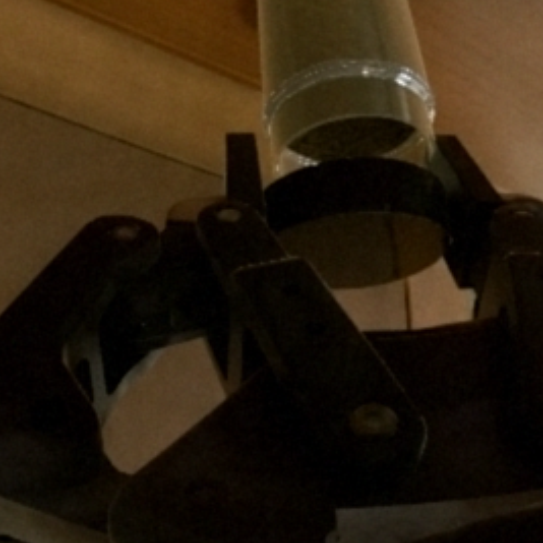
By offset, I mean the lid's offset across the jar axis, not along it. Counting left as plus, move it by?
-3 mm

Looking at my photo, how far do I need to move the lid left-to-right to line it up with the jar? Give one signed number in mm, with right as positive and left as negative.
+3 mm

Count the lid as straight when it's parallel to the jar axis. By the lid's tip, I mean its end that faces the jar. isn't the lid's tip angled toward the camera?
yes

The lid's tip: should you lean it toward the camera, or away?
away

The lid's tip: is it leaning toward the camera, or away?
toward
